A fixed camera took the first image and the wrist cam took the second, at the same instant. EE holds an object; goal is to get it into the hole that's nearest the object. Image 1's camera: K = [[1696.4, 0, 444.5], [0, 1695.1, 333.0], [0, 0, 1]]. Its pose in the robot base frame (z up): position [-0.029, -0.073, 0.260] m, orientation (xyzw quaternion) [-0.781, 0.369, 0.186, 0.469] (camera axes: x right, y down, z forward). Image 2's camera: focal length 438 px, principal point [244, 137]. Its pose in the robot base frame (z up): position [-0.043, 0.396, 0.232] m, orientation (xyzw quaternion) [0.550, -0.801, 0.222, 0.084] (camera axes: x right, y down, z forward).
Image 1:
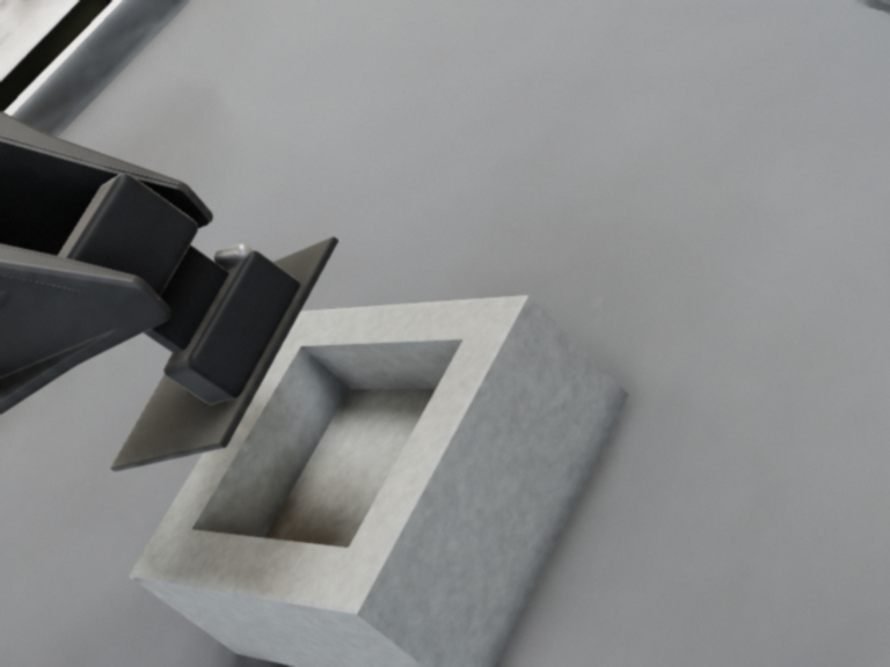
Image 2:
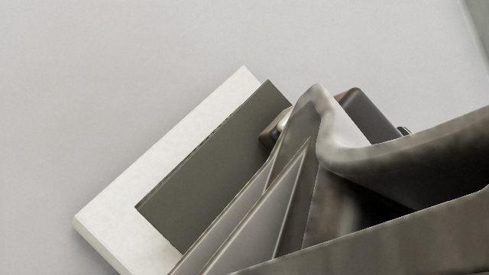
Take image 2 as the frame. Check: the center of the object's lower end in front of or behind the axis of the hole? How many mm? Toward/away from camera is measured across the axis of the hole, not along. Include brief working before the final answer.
Image 2: leading end at [259, 196], hole at [239, 198]
Image 1: leading end at [223, 361], hole at [322, 437]
Let g be the gap along the axis, d the offset away from image 2's camera, and s the offset downward in image 2
s ≈ 1.9 mm
In image 2 it looks 7.8 mm out along the axis: 0.39 g + 0.92 d - 0.01 s = 7.8
In image 1 it looks 31.9 mm out along the axis: 0.88 g - 0.48 d + 0.04 s = 31.9
Solving: g = 33.1 mm, d = -5.5 mm
Final answer: in front, 5.5 mm

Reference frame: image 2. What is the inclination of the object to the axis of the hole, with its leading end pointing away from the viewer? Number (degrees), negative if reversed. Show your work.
If it were straight, the object would be seen about 26° from end-on
It's seen about 19° from end-on
Its tail end leans 26 - 19 = 7° toward the viewer, so its leading end points away from the viewer
Final answer: 7

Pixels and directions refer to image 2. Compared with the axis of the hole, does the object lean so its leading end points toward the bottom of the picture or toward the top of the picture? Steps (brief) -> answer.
Leading end at [259, 196]
10 mm back along its center line: [268, 196]
If it were straight, that would be at [271, 192]
The difference has a component of 2.9 px toward the bottom of the picture
At about 2.78 px/mm, that's 2.9 / 2.78 = 1.0 mm
Its tail end leans asin(1.0 / 10) = 6° that way, so its leading end points toward the top of the picture
Final answer: up
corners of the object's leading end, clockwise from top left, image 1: [219, 289], [340, 240], [226, 448], [115, 472]
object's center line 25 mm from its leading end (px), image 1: [143, 306]
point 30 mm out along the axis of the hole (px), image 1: [242, 370]
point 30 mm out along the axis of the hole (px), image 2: [267, 188]
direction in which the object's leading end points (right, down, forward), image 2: [-0.29, 0.13, 0.95]
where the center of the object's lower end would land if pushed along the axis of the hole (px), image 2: [229, 206]
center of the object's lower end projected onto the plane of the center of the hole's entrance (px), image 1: [311, 435]

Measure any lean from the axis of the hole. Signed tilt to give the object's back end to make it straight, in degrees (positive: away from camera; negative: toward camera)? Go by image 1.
-8°

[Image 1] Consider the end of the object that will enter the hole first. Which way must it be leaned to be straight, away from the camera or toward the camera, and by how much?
Away from the camera, 8°
